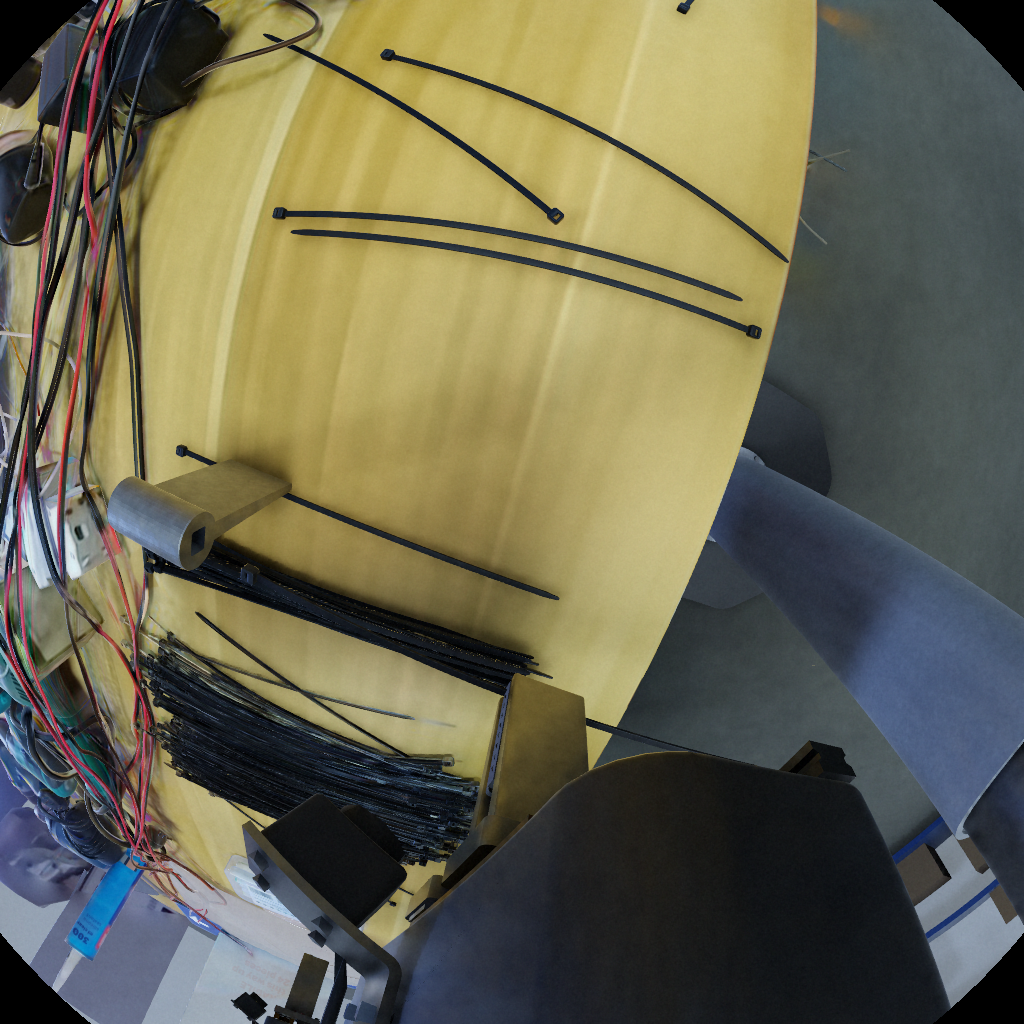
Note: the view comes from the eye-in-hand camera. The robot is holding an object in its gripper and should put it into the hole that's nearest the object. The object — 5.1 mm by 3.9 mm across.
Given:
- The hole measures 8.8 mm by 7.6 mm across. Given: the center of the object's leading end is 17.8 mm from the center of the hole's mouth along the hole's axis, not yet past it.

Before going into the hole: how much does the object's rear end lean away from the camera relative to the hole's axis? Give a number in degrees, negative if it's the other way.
-1
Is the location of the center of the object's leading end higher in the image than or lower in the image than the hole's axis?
lower
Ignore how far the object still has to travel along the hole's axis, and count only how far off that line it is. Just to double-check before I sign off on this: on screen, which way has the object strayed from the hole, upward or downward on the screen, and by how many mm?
Downward, 2 mm
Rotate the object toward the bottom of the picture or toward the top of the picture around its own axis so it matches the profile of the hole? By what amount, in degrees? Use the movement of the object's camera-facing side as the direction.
Can't tell exactly from this view: probably between 16 deg up and 14 deg down. I'd look again from closer, or from another side.
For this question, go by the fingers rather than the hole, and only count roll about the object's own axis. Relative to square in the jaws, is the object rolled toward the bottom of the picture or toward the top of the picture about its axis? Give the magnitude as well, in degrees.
Hard to tell from this view: probably between 10 deg up and 20 deg down. A closer look or another angle would help.
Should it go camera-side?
Yes.
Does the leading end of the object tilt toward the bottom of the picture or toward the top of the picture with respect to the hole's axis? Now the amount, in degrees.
4 deg up
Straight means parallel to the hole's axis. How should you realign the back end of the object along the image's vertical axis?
Tilt it up
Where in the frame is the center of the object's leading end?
(243, 570)
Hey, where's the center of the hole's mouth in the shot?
(198, 541)
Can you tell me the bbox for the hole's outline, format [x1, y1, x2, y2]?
[190, 525, 205, 557]
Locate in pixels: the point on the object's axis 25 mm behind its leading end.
(306, 605)
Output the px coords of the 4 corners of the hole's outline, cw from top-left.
(191, 533), (205, 525), (204, 548), (190, 557)
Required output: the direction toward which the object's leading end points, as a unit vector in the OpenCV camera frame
[-0.92, -0.40, -0.03]
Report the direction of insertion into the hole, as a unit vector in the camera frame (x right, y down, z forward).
[-0.94, -0.34, -0.06]
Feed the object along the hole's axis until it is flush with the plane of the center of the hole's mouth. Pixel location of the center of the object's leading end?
(202, 550)
